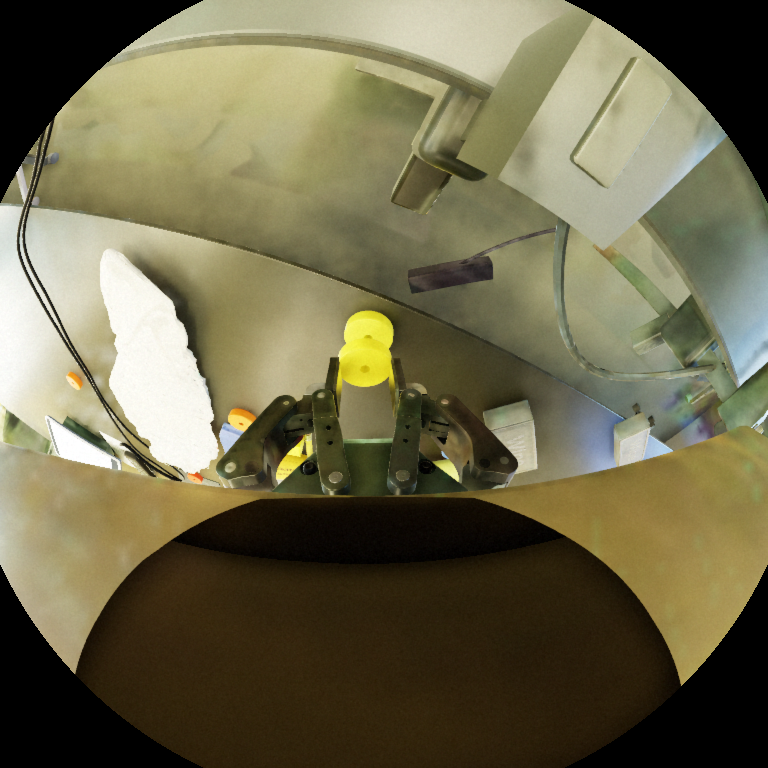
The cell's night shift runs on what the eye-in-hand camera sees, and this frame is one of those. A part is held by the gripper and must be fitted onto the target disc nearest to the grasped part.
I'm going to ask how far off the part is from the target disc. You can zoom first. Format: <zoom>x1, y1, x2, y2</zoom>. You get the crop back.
<zoom>310, 290, 410, 390</zoom>
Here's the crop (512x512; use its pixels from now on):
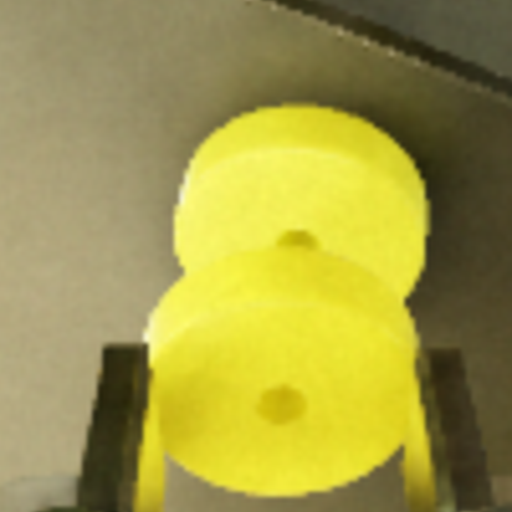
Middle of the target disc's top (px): (298, 248)
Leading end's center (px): (280, 347)
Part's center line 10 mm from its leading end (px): (281, 400)
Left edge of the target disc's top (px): (173, 231)
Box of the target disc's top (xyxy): [174, 147, 423, 339]
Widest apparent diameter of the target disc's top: 251 px
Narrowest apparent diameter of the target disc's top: 191 px
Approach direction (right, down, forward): [0.05, -0.75, 0.66]
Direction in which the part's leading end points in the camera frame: [-0.07, -0.74, 0.67]
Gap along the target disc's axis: 0.021 m
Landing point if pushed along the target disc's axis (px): (295, 248)
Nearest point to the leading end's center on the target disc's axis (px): (283, 348)
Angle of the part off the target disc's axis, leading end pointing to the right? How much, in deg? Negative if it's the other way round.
-6.7
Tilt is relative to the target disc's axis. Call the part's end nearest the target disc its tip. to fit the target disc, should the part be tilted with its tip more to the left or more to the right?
right
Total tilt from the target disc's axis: 6.9°
